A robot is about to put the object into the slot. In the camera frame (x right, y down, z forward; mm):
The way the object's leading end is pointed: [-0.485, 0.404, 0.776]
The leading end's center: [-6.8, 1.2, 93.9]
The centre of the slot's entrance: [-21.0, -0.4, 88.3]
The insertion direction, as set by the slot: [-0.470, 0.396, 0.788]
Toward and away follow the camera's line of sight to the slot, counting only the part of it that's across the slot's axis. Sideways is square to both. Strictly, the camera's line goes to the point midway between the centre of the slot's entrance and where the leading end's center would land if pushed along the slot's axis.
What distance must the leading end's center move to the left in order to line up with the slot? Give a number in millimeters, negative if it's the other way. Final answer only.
12.2

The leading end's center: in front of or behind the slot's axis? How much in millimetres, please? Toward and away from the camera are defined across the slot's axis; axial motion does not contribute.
9.1 mm behind

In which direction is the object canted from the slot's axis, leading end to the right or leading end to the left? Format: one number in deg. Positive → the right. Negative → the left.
-0.4

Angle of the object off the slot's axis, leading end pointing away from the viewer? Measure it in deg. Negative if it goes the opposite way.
-1.1
